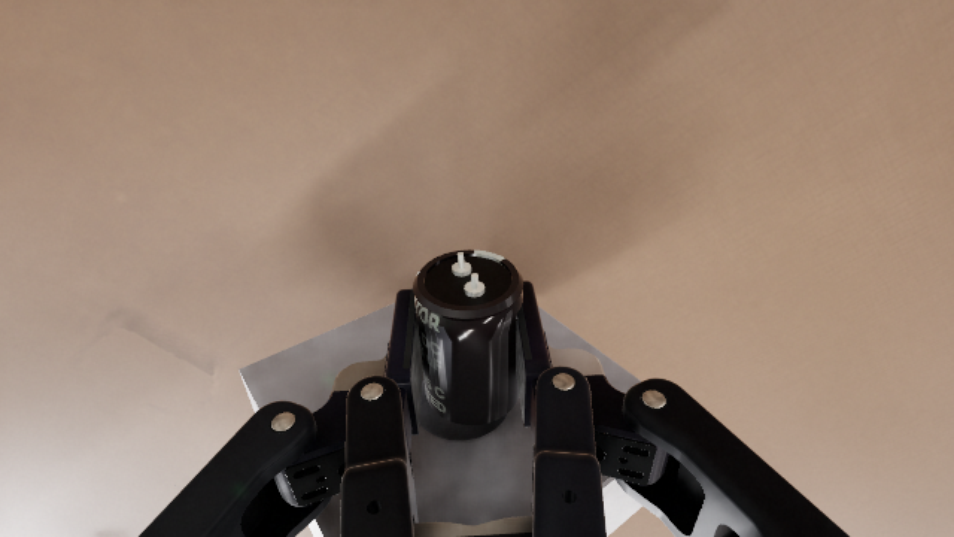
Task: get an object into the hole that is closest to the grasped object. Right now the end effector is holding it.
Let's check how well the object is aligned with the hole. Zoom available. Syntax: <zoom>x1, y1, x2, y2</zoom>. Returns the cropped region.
<zoom>360, 220, 660, 520</zoom>
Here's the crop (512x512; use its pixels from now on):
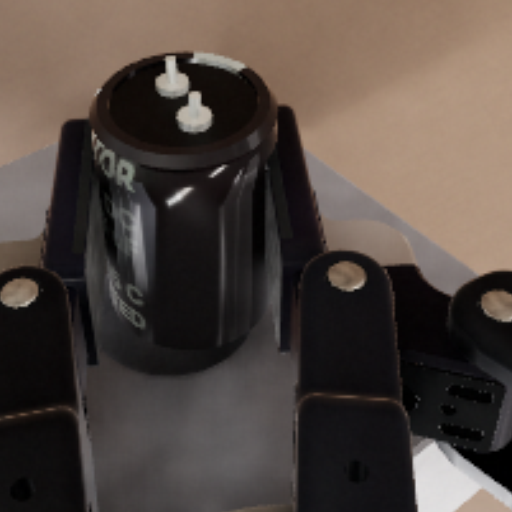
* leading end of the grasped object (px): (191, 287)
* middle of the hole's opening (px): (171, 307)
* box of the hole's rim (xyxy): [87, 248, 254, 376]
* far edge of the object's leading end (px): (189, 230)
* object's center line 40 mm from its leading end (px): (184, 119)
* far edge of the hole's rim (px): (170, 247)
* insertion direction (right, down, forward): [0.02, 0.83, 0.56]
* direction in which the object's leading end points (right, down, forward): [0.02, 0.82, 0.58]
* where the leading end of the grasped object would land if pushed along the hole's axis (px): (192, 297)
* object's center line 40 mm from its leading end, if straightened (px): (187, 116)

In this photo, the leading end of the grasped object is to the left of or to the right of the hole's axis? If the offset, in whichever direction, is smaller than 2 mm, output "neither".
right

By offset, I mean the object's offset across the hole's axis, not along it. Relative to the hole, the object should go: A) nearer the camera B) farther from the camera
A

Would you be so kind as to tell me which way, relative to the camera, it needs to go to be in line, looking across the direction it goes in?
Toward the camera
